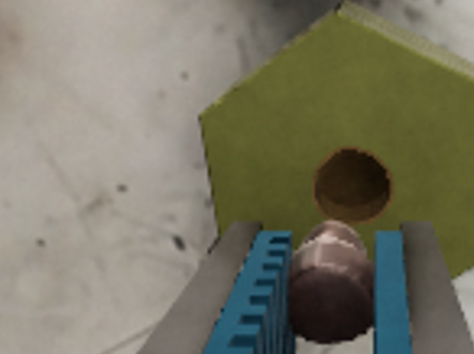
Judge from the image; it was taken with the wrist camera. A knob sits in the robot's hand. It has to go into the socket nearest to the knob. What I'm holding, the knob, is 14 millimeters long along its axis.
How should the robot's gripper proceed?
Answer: Swing the knob's back end 9° towards the camera, pivoting on its leading end. Move the knob 1.6 mm right and 1.6 mm away from the camera. Then slide it straight in.
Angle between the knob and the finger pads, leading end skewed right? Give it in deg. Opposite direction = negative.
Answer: 0
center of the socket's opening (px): (351, 187)
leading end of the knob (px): (333, 244)
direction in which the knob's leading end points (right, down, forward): [0.06, -0.54, 0.84]
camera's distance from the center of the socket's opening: 12.1 cm
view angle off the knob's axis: 31°
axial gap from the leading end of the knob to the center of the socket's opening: 29.9 mm
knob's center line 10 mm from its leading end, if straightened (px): (329, 276)
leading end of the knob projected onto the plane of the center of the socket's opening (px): (343, 177)
